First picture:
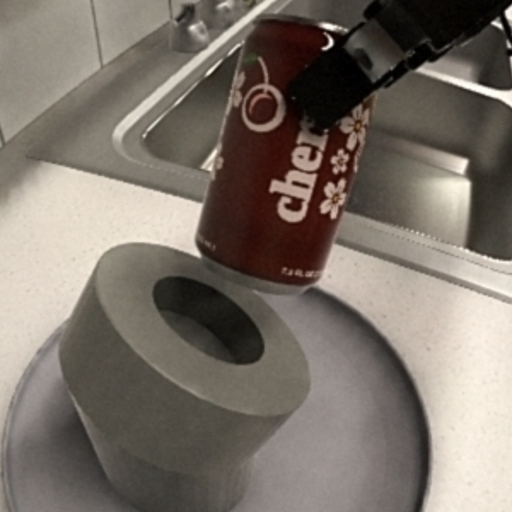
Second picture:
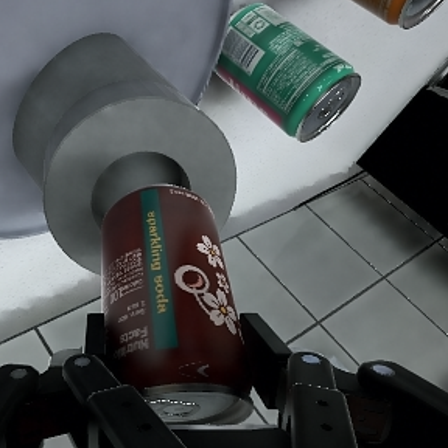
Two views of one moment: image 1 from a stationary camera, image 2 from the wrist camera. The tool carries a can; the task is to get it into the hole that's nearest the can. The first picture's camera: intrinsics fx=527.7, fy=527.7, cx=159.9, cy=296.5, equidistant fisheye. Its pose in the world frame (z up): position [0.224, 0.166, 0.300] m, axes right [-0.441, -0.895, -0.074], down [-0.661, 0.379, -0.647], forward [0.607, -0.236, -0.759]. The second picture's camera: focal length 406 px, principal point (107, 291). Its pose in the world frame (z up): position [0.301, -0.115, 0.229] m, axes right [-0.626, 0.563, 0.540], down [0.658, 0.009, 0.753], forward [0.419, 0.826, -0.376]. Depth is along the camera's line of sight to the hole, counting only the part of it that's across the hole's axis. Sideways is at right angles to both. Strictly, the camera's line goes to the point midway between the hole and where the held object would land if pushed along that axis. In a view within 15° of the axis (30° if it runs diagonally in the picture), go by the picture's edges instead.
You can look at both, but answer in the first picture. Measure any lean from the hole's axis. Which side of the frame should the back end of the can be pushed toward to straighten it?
Right
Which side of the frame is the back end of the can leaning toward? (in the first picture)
Left
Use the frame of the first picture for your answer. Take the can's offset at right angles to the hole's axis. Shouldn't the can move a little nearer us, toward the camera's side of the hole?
No
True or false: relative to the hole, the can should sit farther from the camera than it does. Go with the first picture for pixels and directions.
True
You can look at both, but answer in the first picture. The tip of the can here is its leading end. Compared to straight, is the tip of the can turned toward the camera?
Yes
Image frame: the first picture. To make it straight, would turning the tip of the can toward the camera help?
No
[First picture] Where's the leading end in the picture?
(253, 274)
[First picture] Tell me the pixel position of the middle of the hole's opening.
(210, 317)
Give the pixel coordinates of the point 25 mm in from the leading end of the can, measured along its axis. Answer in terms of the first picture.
(269, 219)
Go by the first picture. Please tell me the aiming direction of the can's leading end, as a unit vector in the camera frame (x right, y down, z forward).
[-0.23, 0.91, 0.35]
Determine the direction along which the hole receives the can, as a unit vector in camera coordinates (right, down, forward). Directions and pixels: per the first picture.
[-0.46, 0.75, 0.48]
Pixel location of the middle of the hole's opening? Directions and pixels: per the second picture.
(141, 201)
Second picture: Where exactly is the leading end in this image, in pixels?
(155, 218)
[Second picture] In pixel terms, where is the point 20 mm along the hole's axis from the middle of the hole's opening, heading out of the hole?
(147, 217)
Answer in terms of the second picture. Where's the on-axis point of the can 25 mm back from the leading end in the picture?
(159, 254)
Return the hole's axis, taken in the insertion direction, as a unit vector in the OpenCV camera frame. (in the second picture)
[-0.11, -0.61, 0.79]
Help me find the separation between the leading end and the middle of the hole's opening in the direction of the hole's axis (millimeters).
30
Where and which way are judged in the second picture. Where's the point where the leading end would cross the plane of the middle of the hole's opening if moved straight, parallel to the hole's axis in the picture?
(145, 194)
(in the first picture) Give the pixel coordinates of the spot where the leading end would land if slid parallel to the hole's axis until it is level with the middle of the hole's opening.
(217, 325)
